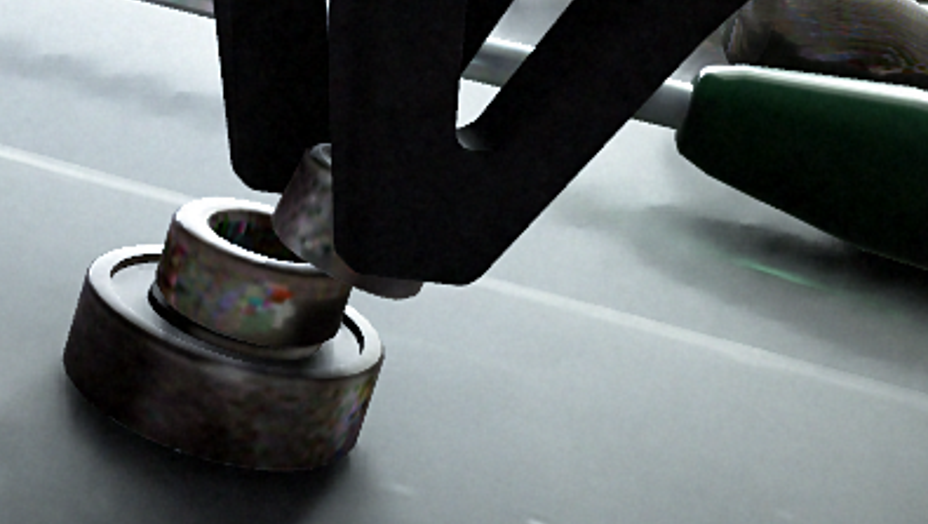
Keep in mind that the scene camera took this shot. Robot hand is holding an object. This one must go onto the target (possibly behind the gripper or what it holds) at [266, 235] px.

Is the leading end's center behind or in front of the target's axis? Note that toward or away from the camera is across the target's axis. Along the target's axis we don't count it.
In front

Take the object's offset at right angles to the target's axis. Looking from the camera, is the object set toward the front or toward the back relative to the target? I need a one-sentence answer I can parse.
It is set toward the front.

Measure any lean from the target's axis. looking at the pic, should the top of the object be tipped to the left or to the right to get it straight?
left

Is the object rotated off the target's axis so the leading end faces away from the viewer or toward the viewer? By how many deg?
5 degrees toward

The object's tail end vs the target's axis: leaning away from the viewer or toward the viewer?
Away

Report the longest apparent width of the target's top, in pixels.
193

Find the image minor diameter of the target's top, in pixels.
64

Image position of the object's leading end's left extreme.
[266, 223]

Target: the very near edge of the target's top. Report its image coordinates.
[255, 266]

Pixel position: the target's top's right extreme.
[360, 264]

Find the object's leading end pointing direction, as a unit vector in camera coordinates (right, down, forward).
[-0.43, 0.88, 0.22]

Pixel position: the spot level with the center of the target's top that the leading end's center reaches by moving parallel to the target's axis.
[335, 279]
